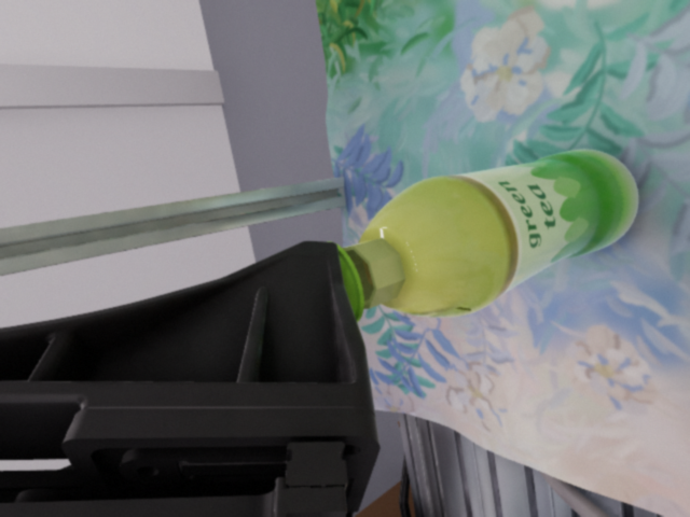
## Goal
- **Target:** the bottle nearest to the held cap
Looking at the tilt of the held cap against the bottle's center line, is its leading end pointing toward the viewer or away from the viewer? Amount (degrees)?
Toward, 5.5°
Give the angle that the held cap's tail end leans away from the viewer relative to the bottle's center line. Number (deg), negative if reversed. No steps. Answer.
5.5
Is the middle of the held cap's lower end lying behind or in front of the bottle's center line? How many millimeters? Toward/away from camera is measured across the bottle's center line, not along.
In front, 0.1 mm
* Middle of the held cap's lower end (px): (338, 283)
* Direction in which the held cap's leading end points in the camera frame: [0.83, -0.26, 0.50]
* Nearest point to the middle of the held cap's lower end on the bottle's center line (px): (338, 283)
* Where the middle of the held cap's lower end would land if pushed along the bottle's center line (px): (353, 278)
